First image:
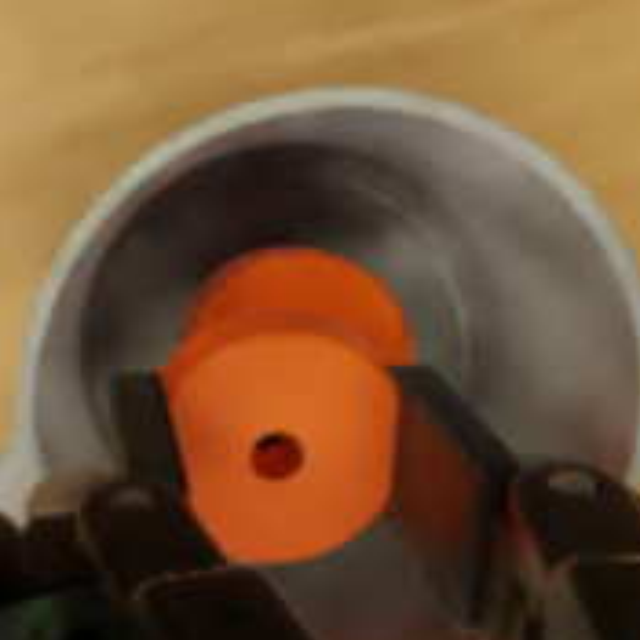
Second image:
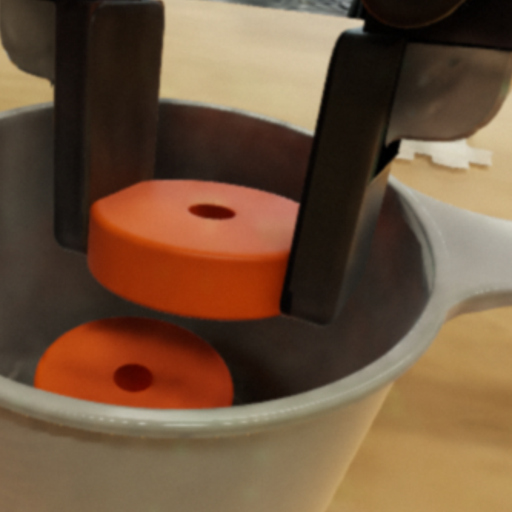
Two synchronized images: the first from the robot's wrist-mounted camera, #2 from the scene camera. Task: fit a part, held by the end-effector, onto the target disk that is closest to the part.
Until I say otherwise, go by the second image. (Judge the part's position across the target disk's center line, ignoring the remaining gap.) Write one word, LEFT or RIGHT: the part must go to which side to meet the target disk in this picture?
LEFT

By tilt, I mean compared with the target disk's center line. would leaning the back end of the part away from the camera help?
no

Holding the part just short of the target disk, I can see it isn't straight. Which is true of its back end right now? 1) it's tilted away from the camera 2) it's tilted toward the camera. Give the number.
1

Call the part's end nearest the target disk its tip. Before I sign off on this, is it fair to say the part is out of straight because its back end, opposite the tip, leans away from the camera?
Yes
